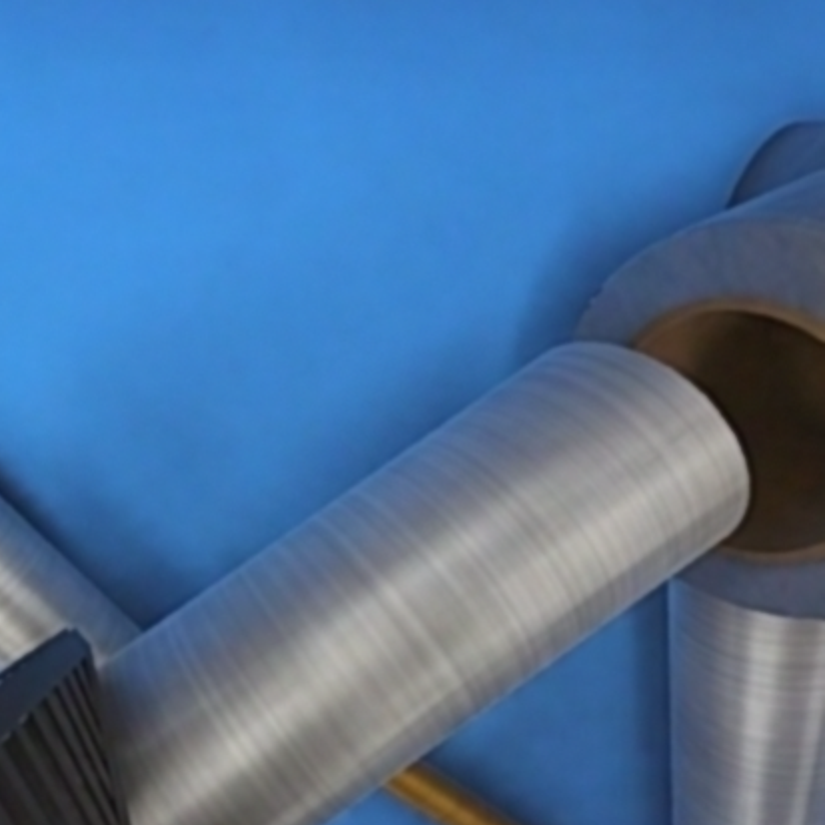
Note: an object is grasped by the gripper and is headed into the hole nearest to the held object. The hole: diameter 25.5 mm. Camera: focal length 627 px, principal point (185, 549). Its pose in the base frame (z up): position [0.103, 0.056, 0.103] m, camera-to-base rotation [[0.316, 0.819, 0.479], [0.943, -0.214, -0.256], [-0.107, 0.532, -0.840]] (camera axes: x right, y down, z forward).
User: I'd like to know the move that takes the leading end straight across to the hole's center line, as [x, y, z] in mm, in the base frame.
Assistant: [2.7, 0.9, 2.2]
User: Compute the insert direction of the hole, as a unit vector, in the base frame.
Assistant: [0.00, 0.92, -0.40]
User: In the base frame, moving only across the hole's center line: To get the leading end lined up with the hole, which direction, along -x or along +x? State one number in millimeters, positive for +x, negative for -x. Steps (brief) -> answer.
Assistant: Move down in the image ≈ 3.6 mm, along [0.78, 0.25, 0.57]
Move farther from the camera ≈ -0.2 mm, along [0.63, -0.31, -0.71]
x: 3.6 × 0.78 + -0.2 × 0.63 = 2.7 mm
Answer: 2.7
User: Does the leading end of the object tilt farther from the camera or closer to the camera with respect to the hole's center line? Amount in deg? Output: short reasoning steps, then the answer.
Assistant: If it were straight, the object would be seen about 49° from end-on
It's seen about 55° from end-on
Its rear end leans 55 - 49 = 6° farther from the camera, so its leading end points closer to the camera
Answer: closer, 6 degrees
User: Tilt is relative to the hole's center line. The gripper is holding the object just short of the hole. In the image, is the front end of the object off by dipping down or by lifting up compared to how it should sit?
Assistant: up
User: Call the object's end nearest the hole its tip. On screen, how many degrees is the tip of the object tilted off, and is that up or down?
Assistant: 10°, up
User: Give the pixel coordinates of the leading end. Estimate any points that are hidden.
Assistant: (626, 443)
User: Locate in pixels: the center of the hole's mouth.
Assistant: (723, 437)
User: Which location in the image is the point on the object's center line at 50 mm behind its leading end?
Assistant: (217, 734)
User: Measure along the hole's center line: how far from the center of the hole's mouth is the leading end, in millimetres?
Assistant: 9.2 mm
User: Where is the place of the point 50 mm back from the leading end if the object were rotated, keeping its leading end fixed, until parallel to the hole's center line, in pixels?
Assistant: (171, 656)
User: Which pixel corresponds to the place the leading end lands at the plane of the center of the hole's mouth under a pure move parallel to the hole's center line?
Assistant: (702, 407)
